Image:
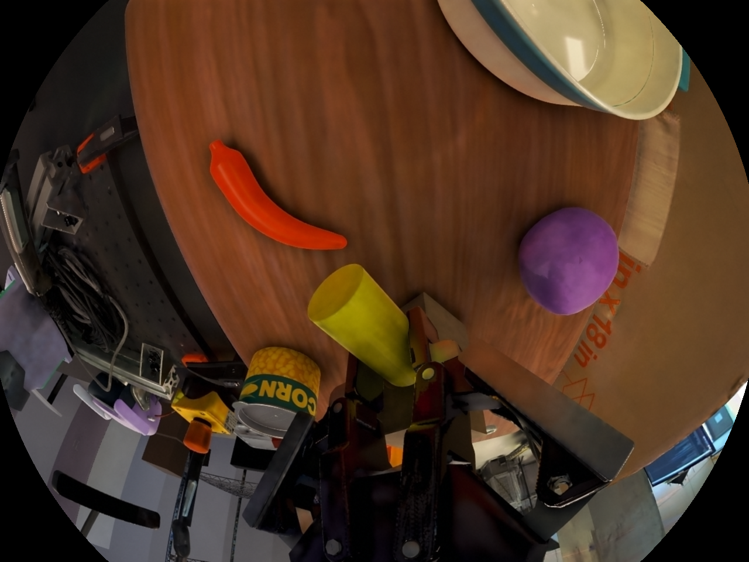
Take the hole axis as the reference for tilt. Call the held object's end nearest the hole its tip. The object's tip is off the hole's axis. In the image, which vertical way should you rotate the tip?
Up
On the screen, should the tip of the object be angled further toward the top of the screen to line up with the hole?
Yes
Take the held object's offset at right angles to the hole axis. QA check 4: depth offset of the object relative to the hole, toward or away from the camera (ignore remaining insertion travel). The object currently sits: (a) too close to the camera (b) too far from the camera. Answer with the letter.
a
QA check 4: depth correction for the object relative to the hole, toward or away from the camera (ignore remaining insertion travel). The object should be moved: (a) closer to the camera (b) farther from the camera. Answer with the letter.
b
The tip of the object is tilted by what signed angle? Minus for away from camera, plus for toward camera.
-9°
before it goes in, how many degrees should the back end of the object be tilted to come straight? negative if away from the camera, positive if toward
-9°
